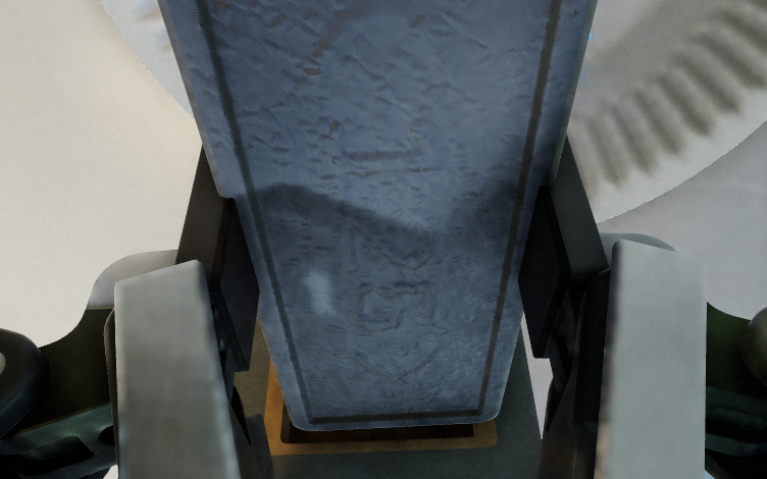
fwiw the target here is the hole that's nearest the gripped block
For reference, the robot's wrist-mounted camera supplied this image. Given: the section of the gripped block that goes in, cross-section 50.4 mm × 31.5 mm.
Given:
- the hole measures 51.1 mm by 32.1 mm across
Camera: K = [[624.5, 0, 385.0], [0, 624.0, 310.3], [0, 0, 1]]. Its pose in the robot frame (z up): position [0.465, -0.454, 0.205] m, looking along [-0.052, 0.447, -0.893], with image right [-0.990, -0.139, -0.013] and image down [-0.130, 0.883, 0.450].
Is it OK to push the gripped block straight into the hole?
Not yet. Shift the gripped block 4 mm to the left and 2 mm further from the camera. Then slide it straight in.
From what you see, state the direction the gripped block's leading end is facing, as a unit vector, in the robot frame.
[-0.15, 0.89, -0.44]
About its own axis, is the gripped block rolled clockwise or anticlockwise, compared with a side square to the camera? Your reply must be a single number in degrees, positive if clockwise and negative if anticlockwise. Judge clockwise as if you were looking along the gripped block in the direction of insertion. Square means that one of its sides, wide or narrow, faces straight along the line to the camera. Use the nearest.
-1
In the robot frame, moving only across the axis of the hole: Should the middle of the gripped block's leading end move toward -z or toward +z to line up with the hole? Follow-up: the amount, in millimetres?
-z, 1 mm
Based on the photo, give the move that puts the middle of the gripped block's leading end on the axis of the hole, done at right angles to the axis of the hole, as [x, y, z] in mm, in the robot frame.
[4.4, 0.1, -1.4]
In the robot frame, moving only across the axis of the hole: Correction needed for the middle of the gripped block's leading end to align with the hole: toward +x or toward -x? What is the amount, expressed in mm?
+x, 4 mm
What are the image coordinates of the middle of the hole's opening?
(378,385)
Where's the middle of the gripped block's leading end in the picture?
(392,375)
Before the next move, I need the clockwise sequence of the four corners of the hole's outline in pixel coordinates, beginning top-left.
(288,340), (466,332), (478,437), (279,444)
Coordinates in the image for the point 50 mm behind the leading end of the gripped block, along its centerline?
(388,241)
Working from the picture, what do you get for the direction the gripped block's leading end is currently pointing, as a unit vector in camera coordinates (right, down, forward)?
[0.03, 0.61, 0.79]
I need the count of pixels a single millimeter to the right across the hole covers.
3.7
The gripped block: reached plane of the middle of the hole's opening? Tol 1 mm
No
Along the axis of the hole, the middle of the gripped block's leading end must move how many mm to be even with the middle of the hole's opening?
8 mm
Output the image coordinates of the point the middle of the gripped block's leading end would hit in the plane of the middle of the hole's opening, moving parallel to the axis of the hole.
(393,390)
